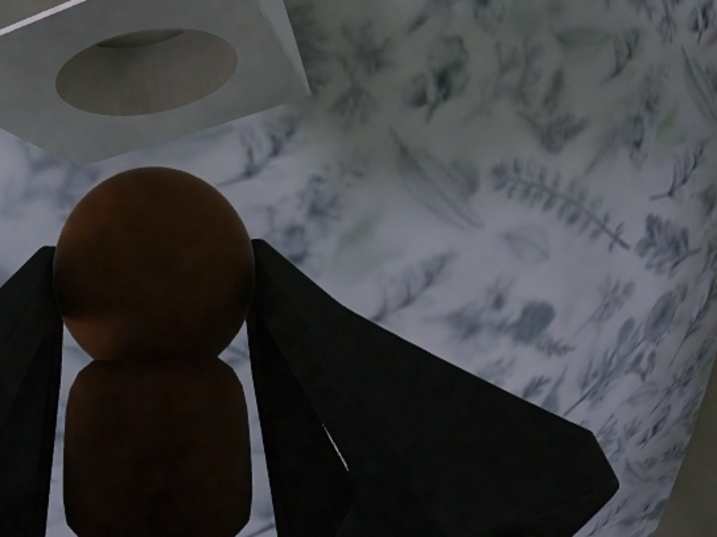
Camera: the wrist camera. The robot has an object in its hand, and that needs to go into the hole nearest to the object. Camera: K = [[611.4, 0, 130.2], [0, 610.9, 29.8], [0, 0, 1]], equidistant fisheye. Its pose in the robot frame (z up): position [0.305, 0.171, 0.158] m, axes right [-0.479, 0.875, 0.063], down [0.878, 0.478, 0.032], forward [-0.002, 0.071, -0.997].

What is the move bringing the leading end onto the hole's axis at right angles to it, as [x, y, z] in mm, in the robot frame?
[-1.9, 1.1, 1.3]
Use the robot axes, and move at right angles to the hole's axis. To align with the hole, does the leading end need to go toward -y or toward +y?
+y
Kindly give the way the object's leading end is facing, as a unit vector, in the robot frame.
[-0.76, -0.40, -0.52]
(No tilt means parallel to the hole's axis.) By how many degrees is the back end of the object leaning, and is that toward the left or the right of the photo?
7°, toward the left.
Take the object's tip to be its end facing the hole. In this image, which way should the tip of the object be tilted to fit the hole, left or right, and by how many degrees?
Left, 7 degrees
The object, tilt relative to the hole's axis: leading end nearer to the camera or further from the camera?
nearer
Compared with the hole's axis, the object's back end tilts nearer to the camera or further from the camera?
further
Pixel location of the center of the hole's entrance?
(147,77)
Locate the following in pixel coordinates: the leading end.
(151,170)
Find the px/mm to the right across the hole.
5.1
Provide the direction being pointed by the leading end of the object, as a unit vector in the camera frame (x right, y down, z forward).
[-0.01, -0.87, 0.49]
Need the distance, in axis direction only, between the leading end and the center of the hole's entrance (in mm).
18.5 mm
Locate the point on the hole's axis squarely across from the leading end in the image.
(162,165)
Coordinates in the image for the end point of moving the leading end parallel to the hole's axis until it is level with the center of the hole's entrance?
(137,82)
